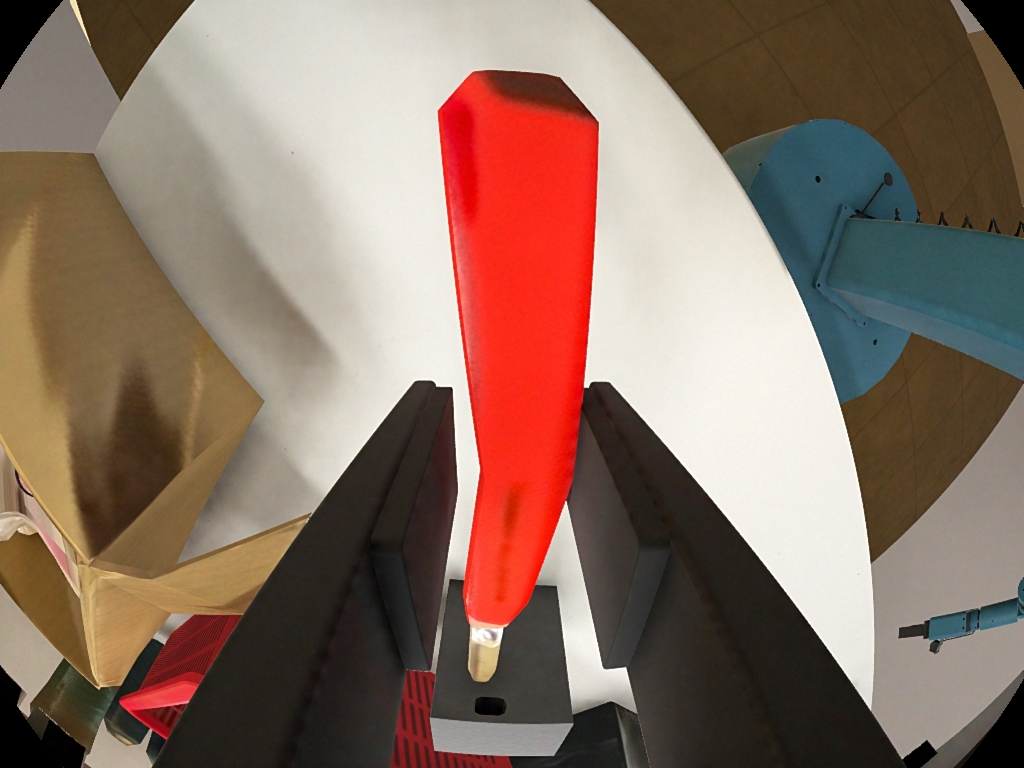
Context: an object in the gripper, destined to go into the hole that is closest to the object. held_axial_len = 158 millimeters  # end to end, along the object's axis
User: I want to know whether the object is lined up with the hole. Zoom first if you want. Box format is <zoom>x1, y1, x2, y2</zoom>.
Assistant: <zoom>410, 600, 550, 740</zoom>
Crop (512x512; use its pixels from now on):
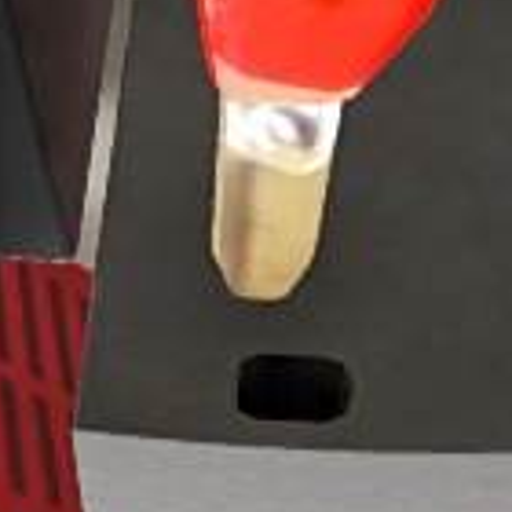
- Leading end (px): (259, 281)
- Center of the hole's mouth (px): (292, 388)
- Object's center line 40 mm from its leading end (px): (274, 74)
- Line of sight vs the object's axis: 24°
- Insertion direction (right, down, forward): [-0.10, 0.93, 0.34]
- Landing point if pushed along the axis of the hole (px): (251, 352)

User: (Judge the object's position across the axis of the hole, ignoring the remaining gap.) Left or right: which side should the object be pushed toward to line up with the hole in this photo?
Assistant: right

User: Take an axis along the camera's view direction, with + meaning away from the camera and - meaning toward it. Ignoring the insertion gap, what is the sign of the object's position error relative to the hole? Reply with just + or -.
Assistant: +

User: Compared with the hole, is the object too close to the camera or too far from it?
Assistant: Too far

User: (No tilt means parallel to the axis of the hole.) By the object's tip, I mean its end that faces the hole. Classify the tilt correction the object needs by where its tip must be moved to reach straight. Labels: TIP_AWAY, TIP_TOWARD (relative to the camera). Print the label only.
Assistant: TIP_TOWARD

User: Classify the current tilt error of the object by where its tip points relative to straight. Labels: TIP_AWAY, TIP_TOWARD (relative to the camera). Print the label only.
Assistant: TIP_AWAY
